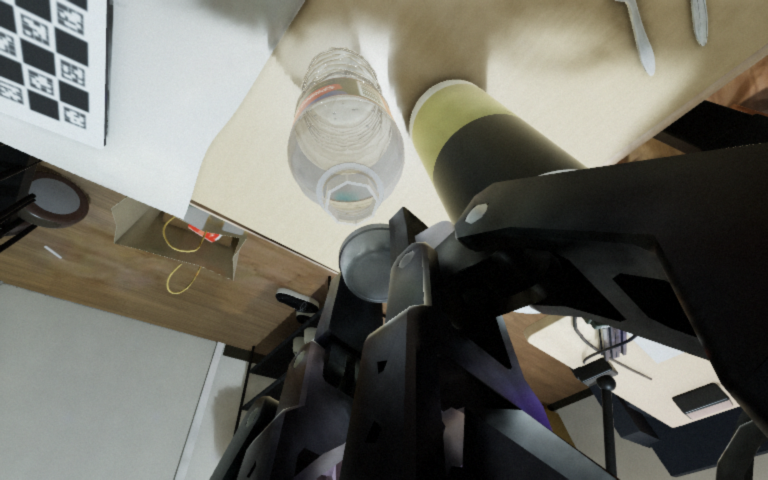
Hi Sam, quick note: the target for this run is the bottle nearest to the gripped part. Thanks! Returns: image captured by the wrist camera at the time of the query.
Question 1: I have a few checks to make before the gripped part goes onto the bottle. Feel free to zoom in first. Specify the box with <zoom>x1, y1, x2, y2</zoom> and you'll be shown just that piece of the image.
<zoom>280, 130, 450, 300</zoom>
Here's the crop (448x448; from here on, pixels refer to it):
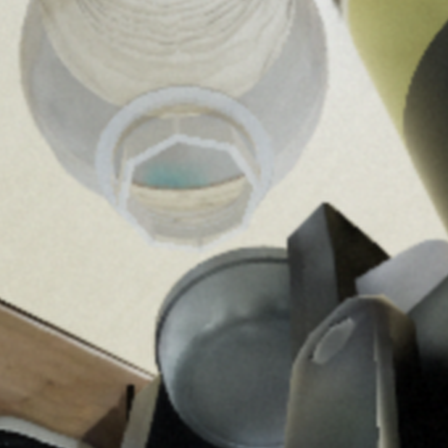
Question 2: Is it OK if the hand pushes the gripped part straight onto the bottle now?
No. Tilt the gripped part's rear end 10° away from the camera, pivoting on its leading end. Move the gripped part 7.9 mm left and 4.2 mm towards the camera. Then guide it straight on.
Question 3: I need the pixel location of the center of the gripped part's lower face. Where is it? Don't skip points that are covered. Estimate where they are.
x=259, y=336
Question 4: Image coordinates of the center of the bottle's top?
x=189, y=197
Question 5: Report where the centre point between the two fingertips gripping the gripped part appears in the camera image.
x=279, y=340
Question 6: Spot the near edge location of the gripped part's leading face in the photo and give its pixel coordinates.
x=249, y=244
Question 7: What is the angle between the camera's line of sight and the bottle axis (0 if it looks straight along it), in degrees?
34
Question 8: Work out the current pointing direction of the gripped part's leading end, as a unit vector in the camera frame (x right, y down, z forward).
[-0.11, -0.51, 0.85]
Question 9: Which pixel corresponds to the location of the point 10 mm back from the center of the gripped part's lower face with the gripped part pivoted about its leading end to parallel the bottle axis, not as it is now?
x=268, y=388
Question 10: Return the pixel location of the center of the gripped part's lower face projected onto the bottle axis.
x=200, y=322
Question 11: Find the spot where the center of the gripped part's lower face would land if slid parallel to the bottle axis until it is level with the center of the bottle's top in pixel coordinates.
x=238, y=212
